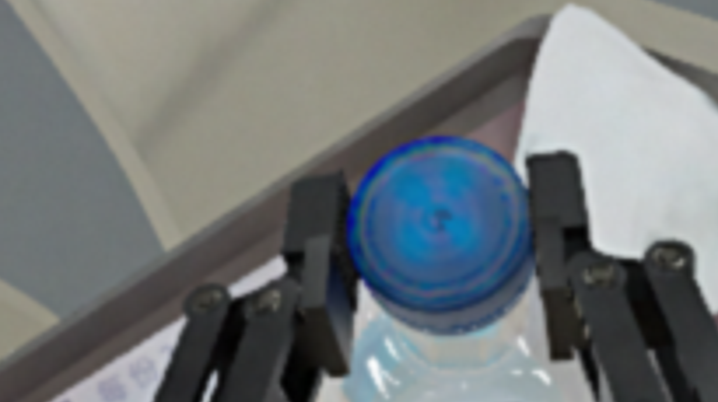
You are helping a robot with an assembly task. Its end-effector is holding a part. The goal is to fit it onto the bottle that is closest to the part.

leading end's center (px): [449, 251]
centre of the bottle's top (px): [458, 277]
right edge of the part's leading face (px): [538, 242]
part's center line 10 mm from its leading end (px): [442, 233]
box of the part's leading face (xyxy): [362, 169, 538, 337]
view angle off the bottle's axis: 20.0 degrees
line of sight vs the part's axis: 19.4 degrees
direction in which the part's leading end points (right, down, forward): [0.16, 0.29, 0.95]
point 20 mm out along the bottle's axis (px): [455, 235]
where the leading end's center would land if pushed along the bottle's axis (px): [449, 259]
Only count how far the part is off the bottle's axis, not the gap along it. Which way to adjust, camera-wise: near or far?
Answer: Near.
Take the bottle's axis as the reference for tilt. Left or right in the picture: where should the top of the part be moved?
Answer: Right
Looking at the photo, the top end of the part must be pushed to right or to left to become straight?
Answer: right
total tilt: 5.6 degrees
